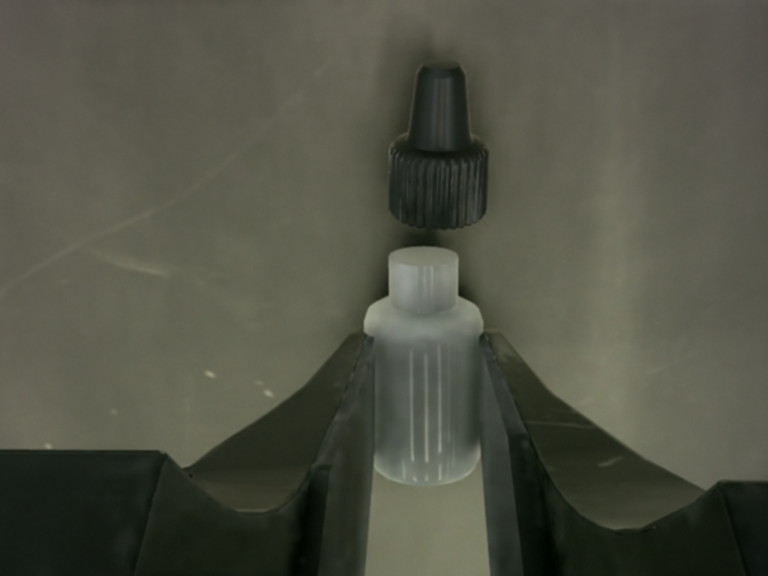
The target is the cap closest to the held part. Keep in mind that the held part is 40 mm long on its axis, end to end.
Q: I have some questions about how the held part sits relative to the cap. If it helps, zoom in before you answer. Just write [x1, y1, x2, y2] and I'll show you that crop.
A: [250, 146, 680, 576]
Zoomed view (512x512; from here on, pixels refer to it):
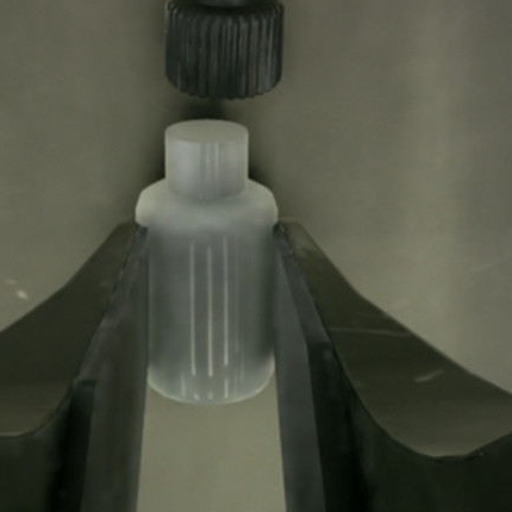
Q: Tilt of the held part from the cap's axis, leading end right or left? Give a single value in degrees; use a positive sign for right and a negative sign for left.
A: -1
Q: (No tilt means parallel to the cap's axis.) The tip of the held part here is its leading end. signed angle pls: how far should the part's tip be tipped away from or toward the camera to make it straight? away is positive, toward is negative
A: -12°
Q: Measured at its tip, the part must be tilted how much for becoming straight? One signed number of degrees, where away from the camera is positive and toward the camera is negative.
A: -12°
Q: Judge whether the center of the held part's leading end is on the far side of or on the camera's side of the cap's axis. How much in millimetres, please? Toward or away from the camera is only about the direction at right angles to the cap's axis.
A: far side, 2.9 mm
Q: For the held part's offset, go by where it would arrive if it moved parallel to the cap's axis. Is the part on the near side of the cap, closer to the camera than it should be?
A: No
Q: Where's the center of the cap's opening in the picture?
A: [222, 77]
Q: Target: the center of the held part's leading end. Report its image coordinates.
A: [206, 131]
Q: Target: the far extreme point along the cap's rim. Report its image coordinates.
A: [223, 57]
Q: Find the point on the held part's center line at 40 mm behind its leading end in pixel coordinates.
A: [206, 375]
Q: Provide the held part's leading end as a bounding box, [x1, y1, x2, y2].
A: [165, 119, 248, 143]
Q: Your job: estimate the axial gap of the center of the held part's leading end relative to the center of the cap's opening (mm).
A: 10.0 mm
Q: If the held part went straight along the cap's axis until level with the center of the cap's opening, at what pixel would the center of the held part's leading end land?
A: [207, 67]
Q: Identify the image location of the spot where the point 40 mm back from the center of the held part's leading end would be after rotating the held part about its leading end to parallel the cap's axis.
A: [201, 344]
